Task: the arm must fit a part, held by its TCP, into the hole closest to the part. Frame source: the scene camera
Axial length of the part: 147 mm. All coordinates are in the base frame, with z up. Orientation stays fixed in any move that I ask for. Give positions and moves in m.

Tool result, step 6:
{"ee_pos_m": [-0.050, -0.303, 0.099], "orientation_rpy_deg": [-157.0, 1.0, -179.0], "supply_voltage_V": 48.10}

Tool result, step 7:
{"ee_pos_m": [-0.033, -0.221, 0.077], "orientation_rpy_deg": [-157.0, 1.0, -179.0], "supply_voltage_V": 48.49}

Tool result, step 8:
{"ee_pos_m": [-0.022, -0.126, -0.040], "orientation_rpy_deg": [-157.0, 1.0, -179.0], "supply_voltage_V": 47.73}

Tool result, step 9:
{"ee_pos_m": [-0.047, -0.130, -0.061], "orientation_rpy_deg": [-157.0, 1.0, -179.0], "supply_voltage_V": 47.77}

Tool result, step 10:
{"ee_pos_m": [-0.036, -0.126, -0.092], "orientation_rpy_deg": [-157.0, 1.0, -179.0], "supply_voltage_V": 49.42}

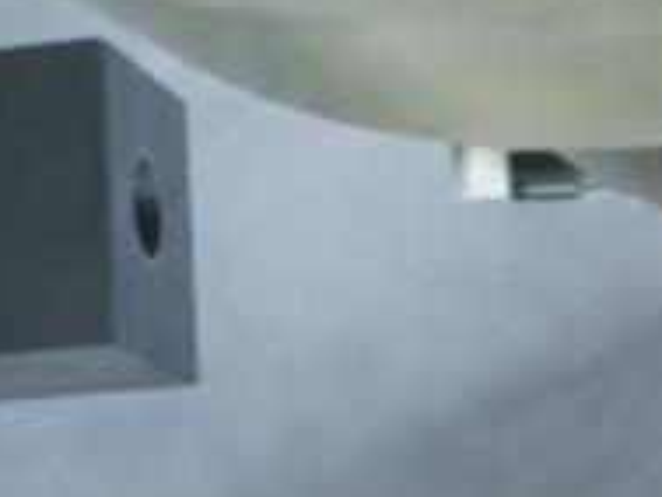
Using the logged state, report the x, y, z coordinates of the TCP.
[-0.036, -0.126, -0.092]
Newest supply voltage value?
49.42 V
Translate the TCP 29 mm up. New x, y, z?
[-0.036, -0.126, -0.063]
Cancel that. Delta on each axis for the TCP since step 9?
[0.011, 0.004, -0.031]
